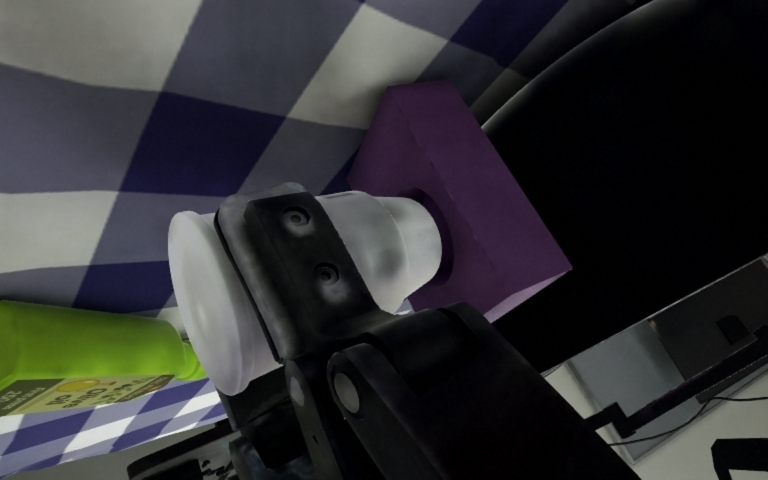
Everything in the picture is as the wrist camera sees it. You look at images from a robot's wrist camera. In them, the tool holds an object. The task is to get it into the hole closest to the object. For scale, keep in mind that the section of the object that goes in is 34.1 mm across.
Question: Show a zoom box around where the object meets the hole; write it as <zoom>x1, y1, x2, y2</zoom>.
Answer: <zoom>110, 10, 580, 480</zoom>
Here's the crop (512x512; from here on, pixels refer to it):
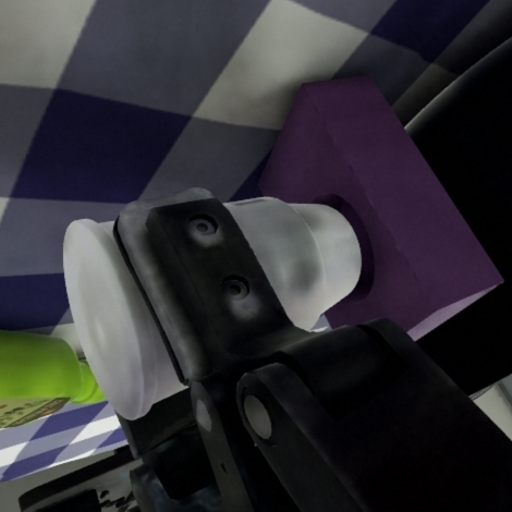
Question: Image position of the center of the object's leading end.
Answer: (331, 250)
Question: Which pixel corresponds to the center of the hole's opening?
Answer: (336, 249)
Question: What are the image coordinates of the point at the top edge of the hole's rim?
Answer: (319, 194)
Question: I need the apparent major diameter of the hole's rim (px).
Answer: 115
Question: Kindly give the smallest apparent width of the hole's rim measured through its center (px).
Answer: 62
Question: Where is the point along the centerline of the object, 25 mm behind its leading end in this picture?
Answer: (264, 270)
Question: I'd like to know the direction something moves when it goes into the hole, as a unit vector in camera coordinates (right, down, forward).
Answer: [0.84, -0.25, 0.48]
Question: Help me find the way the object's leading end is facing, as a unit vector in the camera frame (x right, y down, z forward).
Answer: [0.77, -0.23, 0.60]
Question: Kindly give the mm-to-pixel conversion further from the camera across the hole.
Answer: 1.6
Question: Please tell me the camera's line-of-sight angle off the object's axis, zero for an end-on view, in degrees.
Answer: 50
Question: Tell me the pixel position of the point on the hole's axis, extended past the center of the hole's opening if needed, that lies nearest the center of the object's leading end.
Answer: (315, 256)
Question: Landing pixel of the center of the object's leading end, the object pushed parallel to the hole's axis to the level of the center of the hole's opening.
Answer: (353, 243)
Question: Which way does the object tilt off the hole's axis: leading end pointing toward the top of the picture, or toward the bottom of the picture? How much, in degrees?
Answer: 0°
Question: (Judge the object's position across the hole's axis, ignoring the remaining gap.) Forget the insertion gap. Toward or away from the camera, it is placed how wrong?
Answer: Too much toward the camera
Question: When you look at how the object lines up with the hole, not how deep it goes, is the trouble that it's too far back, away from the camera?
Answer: No
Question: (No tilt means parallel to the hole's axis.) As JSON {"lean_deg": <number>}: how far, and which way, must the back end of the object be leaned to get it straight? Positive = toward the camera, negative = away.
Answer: {"lean_deg": -8}
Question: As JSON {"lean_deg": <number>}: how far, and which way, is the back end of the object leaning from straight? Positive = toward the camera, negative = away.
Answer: {"lean_deg": 8}
